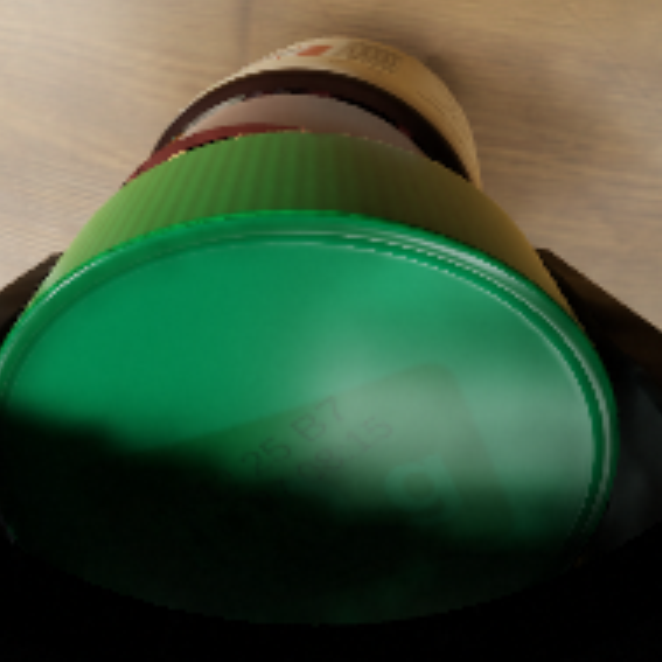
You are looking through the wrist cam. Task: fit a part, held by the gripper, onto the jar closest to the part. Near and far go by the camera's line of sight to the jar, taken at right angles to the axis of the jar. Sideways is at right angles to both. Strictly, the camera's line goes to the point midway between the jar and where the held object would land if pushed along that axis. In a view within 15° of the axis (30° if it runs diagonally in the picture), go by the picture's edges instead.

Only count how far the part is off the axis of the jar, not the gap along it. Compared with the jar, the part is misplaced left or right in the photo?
Right
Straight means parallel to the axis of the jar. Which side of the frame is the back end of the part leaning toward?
Right
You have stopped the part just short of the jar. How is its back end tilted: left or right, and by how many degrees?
Right, 10°
